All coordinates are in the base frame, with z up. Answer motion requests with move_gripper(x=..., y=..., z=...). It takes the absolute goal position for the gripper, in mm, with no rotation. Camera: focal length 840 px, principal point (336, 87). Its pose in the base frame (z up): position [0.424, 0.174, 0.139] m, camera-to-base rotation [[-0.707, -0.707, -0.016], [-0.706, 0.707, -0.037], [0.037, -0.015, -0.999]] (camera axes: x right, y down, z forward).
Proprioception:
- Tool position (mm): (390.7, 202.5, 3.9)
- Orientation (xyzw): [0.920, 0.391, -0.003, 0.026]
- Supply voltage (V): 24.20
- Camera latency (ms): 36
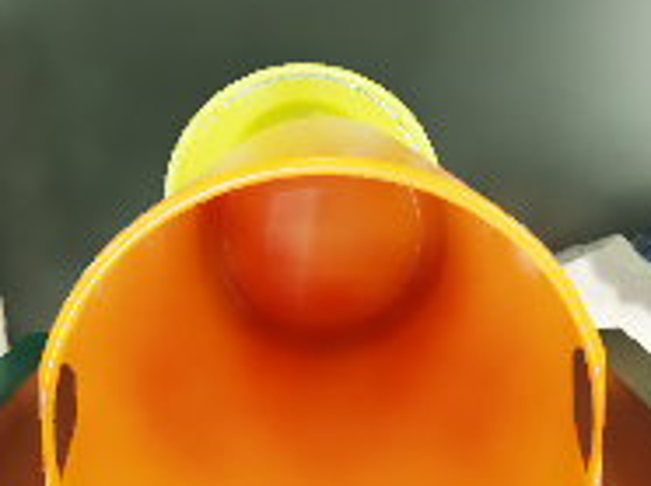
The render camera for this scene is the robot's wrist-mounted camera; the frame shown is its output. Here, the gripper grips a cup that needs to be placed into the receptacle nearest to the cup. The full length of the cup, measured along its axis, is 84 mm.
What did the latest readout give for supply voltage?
24.20 V

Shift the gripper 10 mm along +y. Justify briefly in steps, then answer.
Now at (390.7, 202.5, 3.9)
Move by (0.0, 10.0, 0.0)
x: 390.7 + 0.0 = 390.7
y: 202.5 + 10.0 = 212.5
z: 3.9 + 0.0 = 3.9
Answer: move_gripper(x=390.7, y=212.5, z=3.9)

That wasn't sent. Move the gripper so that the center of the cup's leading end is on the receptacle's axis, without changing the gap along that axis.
move_gripper(x=394.9, y=204.0, z=3.9)
